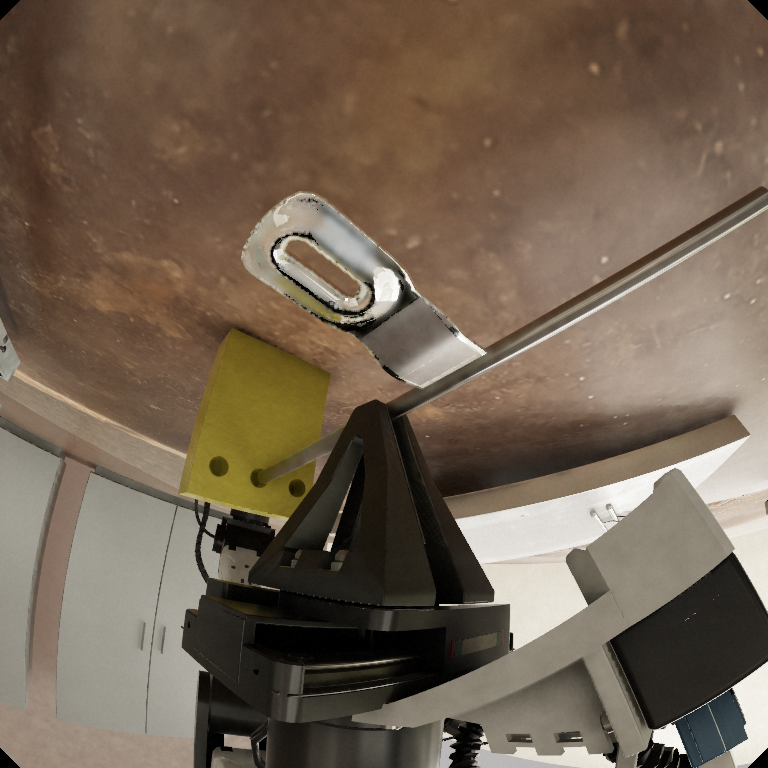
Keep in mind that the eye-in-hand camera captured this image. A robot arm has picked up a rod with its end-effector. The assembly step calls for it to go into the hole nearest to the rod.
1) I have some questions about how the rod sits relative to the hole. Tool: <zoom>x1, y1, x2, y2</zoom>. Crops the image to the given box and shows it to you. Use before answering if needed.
<zoom>230, 420, 330, 520</zoom>
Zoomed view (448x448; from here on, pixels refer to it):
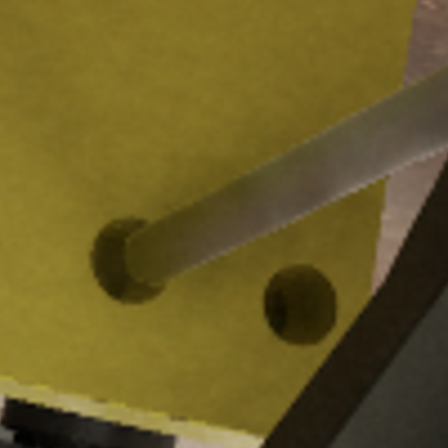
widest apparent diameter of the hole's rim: 89 px
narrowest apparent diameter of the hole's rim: 80 px
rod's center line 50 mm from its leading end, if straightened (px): (327, 220)
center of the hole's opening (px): (132, 260)
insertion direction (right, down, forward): [-0.65, 0.29, 0.70]
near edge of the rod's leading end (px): (121, 263)
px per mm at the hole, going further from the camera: 7.0
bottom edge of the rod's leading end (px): (153, 287)
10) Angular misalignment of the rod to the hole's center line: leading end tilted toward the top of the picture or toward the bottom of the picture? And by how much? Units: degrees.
down, 8°
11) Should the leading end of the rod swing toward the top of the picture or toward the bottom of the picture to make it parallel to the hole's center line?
up
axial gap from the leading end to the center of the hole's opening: 4.8 mm
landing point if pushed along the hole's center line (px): (131, 262)
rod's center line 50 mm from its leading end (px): (380, 139)
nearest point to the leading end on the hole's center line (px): (145, 257)
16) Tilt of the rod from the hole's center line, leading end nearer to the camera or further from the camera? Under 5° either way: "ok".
nearer
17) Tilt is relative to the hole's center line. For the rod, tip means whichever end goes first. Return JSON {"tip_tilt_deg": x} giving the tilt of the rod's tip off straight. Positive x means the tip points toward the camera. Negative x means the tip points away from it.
{"tip_tilt_deg": 11}
